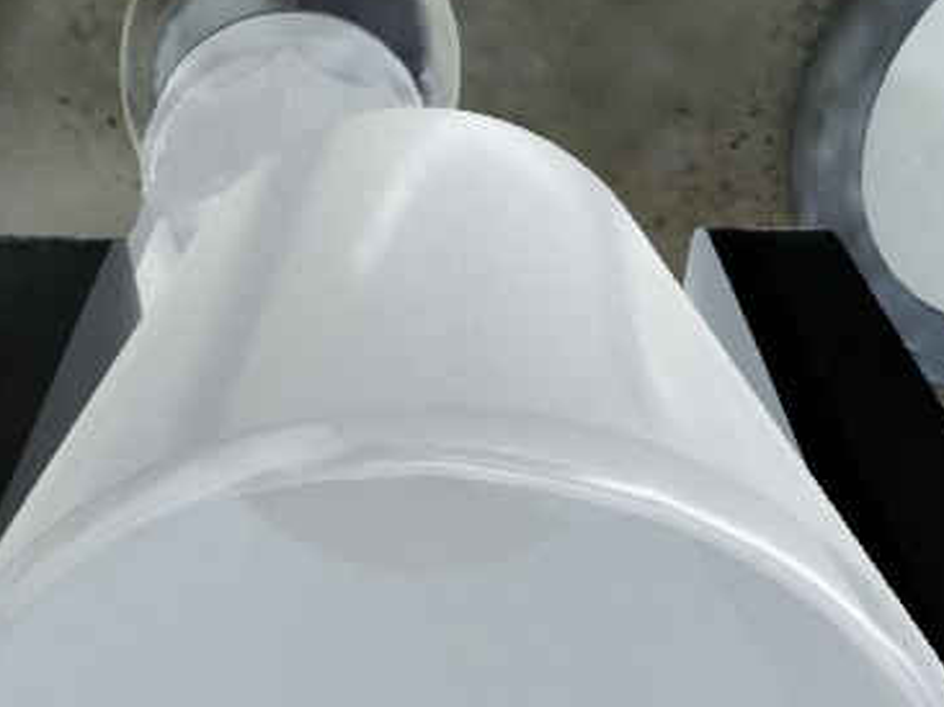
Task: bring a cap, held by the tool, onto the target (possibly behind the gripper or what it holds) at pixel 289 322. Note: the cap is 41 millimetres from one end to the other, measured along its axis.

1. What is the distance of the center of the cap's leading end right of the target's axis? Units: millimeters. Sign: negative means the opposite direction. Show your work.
Leading end at [418, 356], target at [289, 322]
Gap along the axis ≈ 9.8 mm
Pushed straight on, it lands at [404, 284]
Its miss has a component of 118.2 px right
Scale that way ≈ 12.42 px/mm
Offset = 118.2 / 12.42 = 9.5 mm
Answer: 9.5

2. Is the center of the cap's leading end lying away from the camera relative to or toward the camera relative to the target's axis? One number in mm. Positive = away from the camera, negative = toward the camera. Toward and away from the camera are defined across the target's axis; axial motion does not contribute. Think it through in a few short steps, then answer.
Leading end at [418, 356], target at [289, 322]
Gap along the axis ≈ 9.8 mm
Pushed straight on, it lands at [404, 284]
Its miss has a component of 26.1 px toward the camera
Scale that way ≈ 10.81 px/mm
Offset = 26.1 / 10.81 = 2.4 mm
Answer: -2.4

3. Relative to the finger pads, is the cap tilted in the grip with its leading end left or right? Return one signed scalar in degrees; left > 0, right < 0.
0

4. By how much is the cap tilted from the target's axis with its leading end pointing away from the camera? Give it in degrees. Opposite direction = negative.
10

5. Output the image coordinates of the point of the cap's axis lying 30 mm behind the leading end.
[422, 688]

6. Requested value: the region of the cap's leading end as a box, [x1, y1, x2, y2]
[166, 108, 670, 585]
